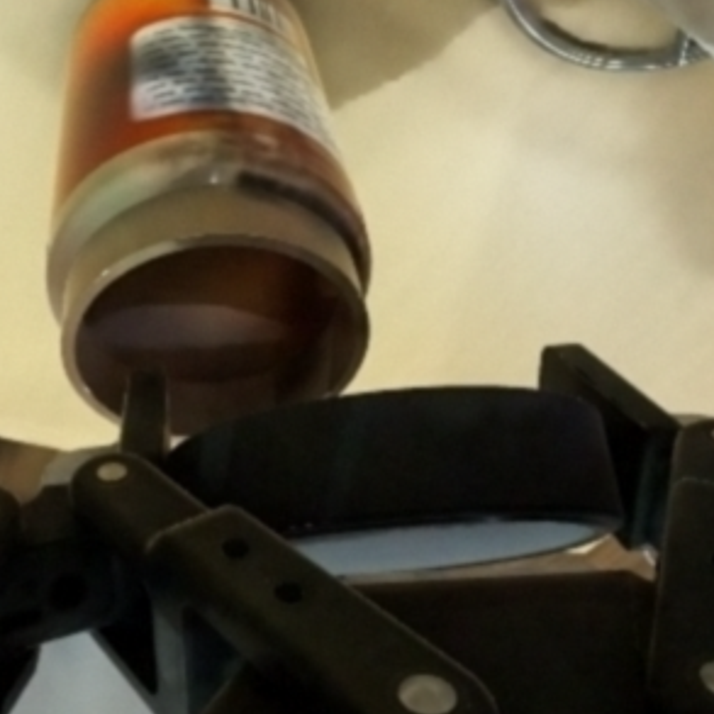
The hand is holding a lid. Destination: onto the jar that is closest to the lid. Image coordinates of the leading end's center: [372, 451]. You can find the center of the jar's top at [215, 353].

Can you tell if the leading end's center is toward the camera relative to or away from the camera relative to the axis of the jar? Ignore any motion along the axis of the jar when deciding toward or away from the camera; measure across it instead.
Toward

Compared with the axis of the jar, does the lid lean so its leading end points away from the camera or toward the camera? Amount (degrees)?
Toward, 22 deg

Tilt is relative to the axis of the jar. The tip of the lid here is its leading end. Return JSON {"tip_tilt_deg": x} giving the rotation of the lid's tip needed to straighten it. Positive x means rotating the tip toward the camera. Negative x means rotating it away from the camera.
{"tip_tilt_deg": -22}

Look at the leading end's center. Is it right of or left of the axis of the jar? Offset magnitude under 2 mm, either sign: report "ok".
Right

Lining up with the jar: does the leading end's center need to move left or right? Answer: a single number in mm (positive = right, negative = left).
-26.5
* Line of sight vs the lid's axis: 77 deg
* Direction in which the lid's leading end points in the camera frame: [-0.06, -0.92, 0.38]
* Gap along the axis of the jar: 35.0 mm
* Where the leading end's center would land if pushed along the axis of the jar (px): [337, 312]
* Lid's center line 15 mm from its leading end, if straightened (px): [390, 526]
